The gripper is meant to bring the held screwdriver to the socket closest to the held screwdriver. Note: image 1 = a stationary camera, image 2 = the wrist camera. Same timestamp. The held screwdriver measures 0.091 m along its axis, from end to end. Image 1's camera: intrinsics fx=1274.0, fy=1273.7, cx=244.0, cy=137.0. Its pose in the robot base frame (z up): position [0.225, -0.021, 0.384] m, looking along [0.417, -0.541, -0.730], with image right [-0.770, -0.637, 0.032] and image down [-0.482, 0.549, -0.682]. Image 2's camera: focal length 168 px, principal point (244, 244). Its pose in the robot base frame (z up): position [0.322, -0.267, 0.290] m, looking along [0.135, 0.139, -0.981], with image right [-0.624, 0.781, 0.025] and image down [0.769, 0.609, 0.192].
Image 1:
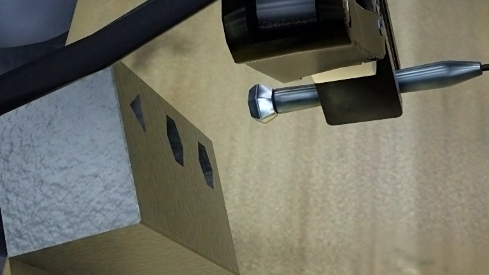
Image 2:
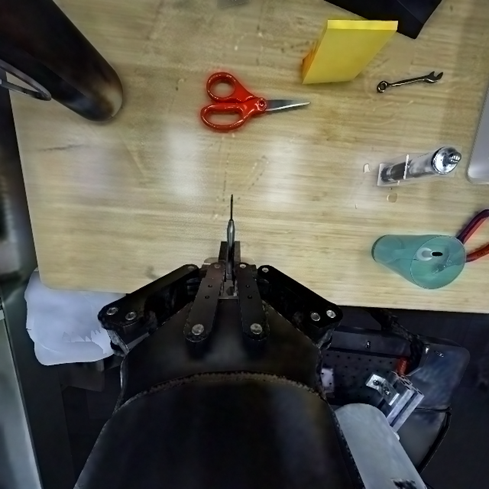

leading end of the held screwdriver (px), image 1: (251, 105)
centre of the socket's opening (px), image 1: (175, 140)
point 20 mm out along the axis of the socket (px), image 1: (237, 123)
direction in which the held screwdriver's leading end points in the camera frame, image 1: [-0.95, 0.15, 0.27]
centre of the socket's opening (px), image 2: (232, 290)
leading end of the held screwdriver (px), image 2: (229, 277)
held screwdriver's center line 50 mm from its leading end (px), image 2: (230, 237)
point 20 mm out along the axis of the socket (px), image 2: (230, 278)
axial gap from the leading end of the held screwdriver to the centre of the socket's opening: 2.6 cm
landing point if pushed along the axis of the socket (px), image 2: (232, 294)
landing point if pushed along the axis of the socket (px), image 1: (168, 128)
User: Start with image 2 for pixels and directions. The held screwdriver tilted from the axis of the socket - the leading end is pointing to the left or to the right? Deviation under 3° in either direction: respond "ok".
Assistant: left
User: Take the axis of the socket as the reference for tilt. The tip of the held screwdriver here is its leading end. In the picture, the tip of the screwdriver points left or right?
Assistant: left
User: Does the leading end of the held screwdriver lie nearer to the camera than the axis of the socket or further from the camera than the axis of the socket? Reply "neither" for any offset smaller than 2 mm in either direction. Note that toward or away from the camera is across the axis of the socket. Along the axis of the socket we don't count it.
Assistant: nearer
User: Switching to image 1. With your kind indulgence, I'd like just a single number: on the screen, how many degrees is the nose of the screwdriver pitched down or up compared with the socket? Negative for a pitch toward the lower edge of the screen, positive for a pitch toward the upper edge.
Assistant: +6°
